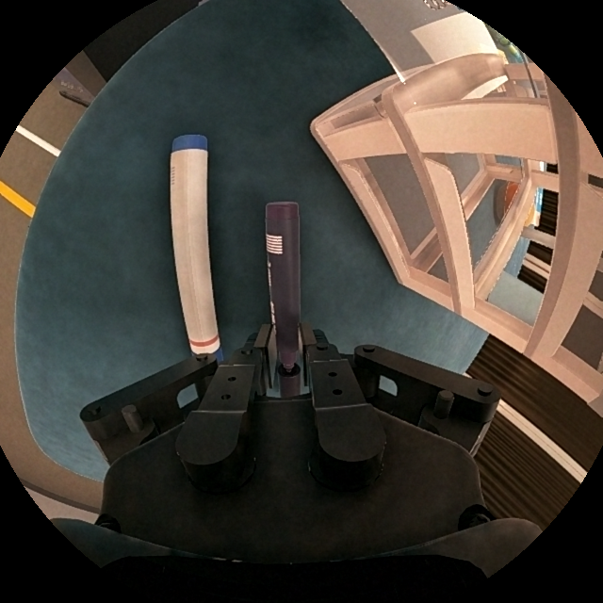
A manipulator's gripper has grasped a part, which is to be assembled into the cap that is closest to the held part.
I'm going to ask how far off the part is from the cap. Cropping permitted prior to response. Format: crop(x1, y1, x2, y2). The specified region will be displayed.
crop(250, 300, 350, 400)
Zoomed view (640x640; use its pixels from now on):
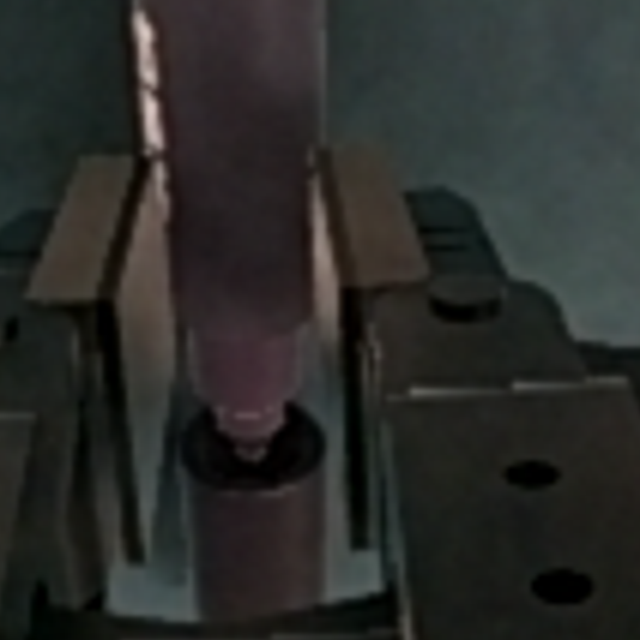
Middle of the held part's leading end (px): (252, 456)
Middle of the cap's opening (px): (252, 442)
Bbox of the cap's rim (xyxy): [198, 406, 306, 479]
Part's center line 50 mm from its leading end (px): (233, 91)
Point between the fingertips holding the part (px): (238, 277)
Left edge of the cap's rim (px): (197, 444)
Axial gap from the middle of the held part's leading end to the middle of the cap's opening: 2.8 mm
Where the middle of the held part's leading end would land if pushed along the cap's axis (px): (253, 474)

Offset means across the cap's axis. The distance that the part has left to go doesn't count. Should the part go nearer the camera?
No

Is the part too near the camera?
Yes

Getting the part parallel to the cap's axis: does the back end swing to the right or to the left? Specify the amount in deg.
0 deg

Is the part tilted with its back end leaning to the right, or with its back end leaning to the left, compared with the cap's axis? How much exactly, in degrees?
0 deg

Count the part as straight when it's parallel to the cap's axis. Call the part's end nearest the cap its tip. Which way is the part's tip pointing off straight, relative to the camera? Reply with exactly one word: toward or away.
away

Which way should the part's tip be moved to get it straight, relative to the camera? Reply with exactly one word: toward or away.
toward
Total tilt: 4 deg
